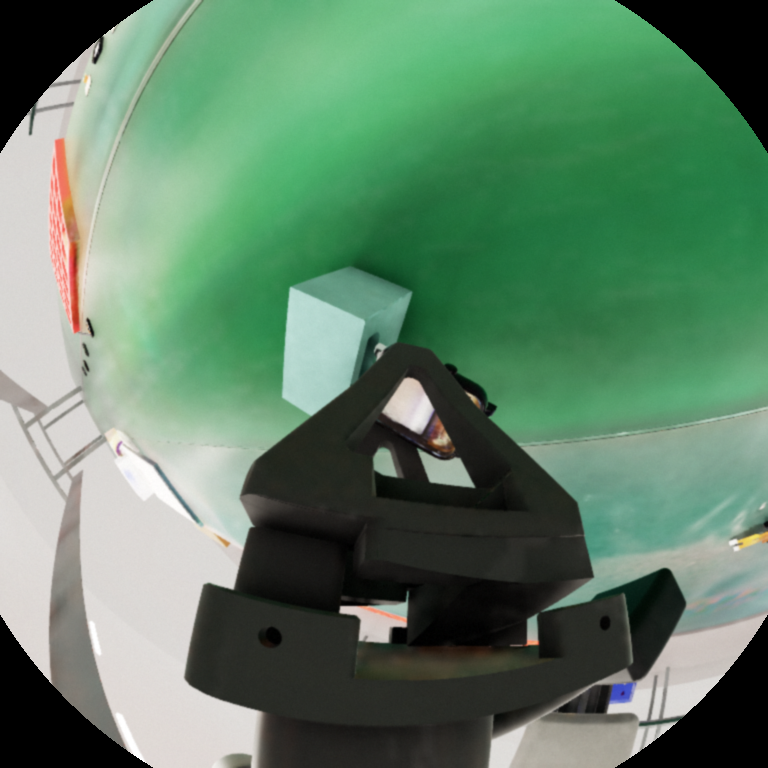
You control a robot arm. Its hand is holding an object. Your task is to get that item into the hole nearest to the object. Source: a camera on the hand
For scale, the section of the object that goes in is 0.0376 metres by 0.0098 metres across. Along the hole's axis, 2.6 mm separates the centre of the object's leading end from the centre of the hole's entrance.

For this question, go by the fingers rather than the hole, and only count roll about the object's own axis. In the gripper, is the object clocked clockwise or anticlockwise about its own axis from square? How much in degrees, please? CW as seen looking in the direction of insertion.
9 degrees clockwise

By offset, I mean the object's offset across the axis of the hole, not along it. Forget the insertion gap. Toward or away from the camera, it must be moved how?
Away from the camera

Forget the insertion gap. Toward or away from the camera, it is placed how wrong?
Too much toward the camera

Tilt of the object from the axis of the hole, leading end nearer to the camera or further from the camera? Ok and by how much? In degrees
0 degrees

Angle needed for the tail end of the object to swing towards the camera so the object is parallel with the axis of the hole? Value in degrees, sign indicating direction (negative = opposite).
0

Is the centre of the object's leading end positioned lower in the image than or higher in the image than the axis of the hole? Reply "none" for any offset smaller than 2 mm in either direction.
none

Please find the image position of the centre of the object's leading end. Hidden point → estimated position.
(367, 372)

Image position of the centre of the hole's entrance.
(365, 371)

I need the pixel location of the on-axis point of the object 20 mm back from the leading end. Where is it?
(409, 395)

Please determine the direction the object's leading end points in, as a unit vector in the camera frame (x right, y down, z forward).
[-0.85, -0.47, 0.23]

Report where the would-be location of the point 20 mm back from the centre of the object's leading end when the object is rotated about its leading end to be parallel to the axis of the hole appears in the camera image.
(409, 395)

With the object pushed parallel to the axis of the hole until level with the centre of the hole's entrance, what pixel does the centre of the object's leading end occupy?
(362, 369)

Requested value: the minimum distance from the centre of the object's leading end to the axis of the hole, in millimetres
5
